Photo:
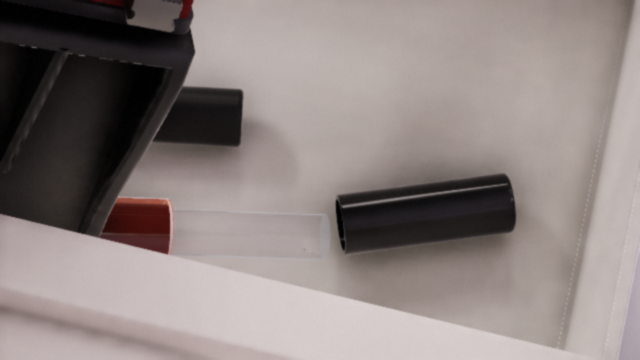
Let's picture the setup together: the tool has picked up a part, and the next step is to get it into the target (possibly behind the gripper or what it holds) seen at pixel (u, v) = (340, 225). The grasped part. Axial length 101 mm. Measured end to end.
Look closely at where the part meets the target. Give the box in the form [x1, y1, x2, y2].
[180, 110, 390, 320]
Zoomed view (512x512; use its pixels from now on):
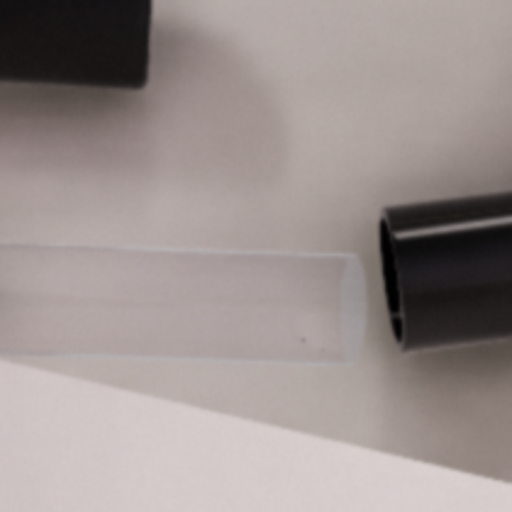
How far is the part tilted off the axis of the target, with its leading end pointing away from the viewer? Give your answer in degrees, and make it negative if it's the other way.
9
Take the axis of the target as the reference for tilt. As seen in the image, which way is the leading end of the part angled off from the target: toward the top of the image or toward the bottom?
bottom
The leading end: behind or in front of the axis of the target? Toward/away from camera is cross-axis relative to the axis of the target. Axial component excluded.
Behind
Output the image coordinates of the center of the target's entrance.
(391, 280)
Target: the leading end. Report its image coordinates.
(352, 310)
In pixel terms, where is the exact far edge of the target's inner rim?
(384, 281)
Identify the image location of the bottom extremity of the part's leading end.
(351, 366)
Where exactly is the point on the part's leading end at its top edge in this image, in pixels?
(353, 254)
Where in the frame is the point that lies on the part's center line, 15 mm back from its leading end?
(194, 305)
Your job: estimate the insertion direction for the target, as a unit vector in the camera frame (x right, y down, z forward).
[0.99, -0.13, 0.10]
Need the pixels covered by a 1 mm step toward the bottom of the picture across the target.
10.9
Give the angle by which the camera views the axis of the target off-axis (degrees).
84
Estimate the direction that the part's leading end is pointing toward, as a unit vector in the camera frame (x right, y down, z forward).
[0.97, 0.04, 0.25]
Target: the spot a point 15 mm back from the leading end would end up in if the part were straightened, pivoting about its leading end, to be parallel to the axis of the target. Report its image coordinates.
(192, 331)
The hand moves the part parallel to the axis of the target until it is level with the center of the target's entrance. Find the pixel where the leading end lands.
(390, 305)
